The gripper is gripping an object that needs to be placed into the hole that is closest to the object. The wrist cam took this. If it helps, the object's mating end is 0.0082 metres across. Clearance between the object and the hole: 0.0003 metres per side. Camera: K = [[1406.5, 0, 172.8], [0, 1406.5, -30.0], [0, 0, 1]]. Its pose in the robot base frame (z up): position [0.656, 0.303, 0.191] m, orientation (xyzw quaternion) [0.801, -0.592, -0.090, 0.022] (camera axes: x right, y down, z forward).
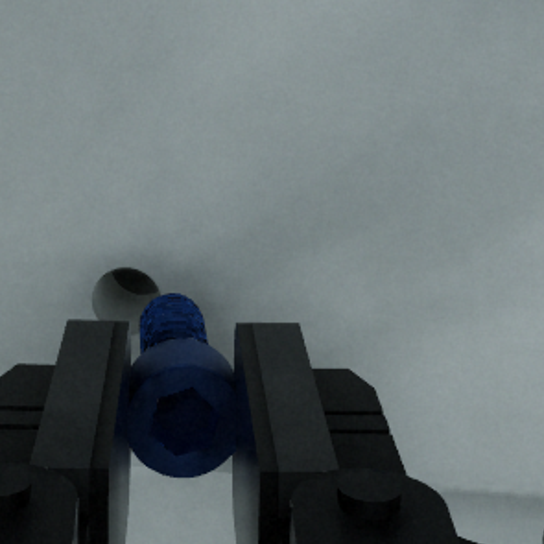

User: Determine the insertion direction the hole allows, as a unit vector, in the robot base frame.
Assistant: [0.00, 0.00, -1.00]
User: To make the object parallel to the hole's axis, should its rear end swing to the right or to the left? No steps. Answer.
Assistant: Left
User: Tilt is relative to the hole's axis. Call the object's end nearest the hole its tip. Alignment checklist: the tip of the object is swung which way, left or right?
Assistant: left
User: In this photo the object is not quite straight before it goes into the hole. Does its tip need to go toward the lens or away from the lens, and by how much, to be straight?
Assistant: Toward the lens, 4°
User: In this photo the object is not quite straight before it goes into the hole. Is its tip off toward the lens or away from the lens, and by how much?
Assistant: Away from the lens, 4°
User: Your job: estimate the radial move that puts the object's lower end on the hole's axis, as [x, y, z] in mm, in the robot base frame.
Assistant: [-1.1, 6.4, 0.0]
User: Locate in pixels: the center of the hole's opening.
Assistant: [126, 302]
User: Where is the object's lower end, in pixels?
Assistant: [171, 324]
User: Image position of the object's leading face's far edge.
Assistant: [161, 354]
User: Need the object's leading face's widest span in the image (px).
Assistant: 66
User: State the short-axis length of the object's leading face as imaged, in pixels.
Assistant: 61
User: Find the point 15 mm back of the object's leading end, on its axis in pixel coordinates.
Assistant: [177, 374]
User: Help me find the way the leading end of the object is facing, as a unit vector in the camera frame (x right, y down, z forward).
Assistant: [-0.05, -0.13, 0.99]
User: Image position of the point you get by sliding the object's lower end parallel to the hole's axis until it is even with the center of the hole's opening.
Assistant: [176, 310]
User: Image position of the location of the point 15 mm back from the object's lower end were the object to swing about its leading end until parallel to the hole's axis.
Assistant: [156, 375]
